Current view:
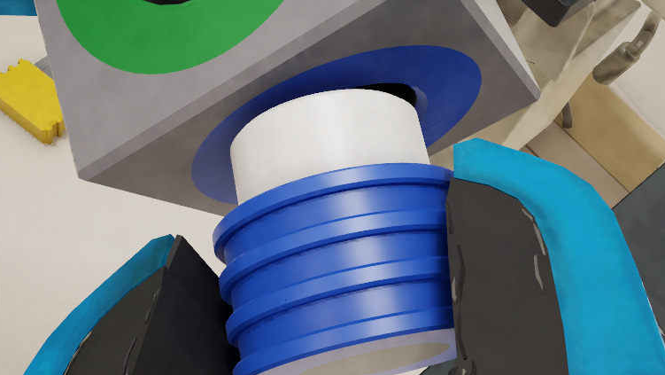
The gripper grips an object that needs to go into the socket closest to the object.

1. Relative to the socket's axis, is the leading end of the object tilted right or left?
right

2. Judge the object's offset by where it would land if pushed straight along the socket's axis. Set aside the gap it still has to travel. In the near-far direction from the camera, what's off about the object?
It's too near the camera.

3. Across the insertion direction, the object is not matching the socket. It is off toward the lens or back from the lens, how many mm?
Toward the lens, 16.9 mm.

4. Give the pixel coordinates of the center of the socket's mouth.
[339, 135]

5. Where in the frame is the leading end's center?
[323, 133]

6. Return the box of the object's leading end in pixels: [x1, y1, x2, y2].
[229, 85, 415, 173]

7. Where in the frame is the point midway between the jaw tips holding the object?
[353, 255]

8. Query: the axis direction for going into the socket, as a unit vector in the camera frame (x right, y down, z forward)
[-0.33, -0.88, 0.34]

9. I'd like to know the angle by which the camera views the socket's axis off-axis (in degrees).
67

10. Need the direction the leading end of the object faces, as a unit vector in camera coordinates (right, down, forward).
[-0.20, -0.92, 0.35]

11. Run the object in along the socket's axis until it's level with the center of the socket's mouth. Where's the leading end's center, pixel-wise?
[312, 104]

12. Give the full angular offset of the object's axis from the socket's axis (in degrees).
8
